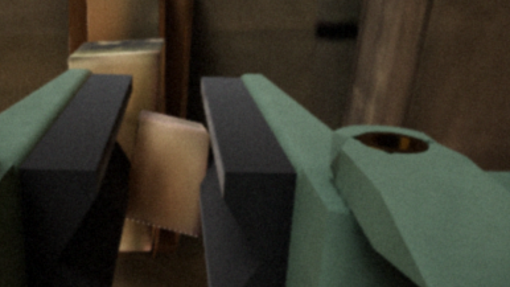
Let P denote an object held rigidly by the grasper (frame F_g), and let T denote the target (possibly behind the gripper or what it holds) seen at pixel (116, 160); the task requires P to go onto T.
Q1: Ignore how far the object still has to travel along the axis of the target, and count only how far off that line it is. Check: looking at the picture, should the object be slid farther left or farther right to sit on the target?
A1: Farther left

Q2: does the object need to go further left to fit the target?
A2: yes

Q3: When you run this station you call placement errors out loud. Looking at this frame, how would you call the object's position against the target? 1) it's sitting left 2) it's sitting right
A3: 2

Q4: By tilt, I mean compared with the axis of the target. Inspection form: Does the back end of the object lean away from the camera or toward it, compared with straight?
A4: The back end leans 14° toward the camera.

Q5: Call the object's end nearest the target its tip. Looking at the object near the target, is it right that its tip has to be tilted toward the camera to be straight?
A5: Yes

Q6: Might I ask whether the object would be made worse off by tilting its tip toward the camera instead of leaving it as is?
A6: No

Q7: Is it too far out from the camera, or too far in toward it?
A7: Too far in toward the camera, 4.5 mm.

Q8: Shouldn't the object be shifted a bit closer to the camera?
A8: No
